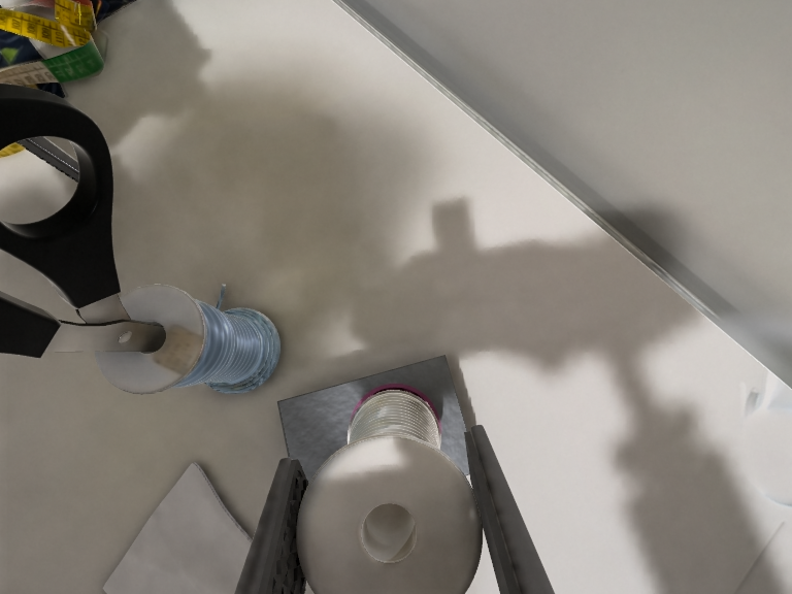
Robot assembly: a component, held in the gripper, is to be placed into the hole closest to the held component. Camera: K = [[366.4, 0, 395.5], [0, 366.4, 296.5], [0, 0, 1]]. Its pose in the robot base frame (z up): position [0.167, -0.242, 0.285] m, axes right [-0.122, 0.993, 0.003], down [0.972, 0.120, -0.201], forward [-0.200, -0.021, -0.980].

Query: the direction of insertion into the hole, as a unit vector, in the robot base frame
[0.00, 0.00, -1.00]
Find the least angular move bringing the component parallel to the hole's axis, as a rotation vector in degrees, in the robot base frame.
[0, -5, 0]
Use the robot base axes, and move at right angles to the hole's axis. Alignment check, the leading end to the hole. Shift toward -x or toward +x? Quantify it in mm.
+x, 0.5 mm
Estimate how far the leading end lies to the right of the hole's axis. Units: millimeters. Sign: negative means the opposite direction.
-0.6
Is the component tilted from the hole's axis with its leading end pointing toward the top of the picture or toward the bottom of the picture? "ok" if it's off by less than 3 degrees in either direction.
up
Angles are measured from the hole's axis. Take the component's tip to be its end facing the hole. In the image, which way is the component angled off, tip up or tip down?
Tip up
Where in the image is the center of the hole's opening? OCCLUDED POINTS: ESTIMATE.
(395, 430)
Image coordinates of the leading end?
(394, 437)
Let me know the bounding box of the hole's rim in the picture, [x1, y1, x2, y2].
[352, 387, 437, 476]
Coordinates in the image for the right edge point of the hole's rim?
(437, 430)
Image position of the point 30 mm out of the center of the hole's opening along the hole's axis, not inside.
(395, 439)
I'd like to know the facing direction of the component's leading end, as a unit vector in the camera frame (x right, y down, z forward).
[0.01, 0.12, 0.99]
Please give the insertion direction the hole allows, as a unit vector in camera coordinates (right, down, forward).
[0.00, 0.20, 0.98]
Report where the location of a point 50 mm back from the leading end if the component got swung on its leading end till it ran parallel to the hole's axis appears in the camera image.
(393, 457)
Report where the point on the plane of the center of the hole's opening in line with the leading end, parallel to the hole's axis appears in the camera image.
(394, 430)
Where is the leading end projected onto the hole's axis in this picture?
(395, 438)
